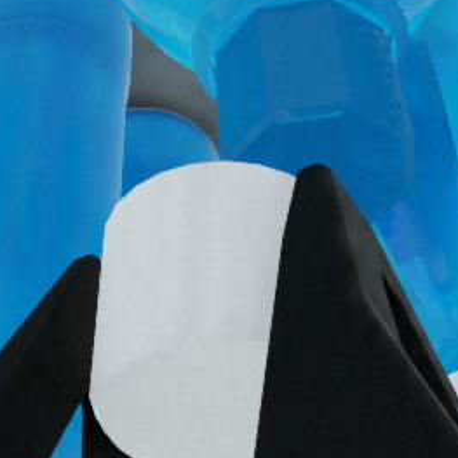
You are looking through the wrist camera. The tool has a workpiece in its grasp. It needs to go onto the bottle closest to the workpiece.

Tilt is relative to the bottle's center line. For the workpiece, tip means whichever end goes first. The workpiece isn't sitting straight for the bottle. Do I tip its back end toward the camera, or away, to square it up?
Away
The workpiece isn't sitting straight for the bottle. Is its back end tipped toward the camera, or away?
Toward
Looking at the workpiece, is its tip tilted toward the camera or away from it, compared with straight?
away
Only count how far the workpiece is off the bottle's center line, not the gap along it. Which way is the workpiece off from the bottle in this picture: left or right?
left
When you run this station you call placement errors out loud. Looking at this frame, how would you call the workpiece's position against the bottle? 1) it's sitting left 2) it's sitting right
1
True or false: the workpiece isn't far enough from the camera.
False
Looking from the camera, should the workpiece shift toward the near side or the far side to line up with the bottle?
Near side
